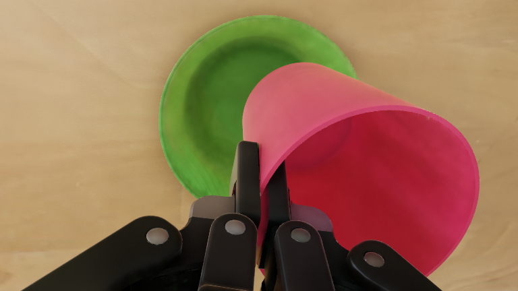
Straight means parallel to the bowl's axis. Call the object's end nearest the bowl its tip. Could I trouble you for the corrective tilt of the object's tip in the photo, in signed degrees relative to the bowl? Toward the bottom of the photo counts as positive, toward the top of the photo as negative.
+10°
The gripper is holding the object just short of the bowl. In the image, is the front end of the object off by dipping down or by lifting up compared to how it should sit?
up
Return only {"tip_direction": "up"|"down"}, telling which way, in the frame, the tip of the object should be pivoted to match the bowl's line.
{"tip_direction": "down"}
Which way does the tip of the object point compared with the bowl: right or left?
Left
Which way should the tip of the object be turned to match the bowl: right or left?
Right
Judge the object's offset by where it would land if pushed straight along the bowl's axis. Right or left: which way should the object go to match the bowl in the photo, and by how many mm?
Left, 12.5 mm
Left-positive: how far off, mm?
-12.5 mm
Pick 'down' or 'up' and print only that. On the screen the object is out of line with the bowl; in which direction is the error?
up
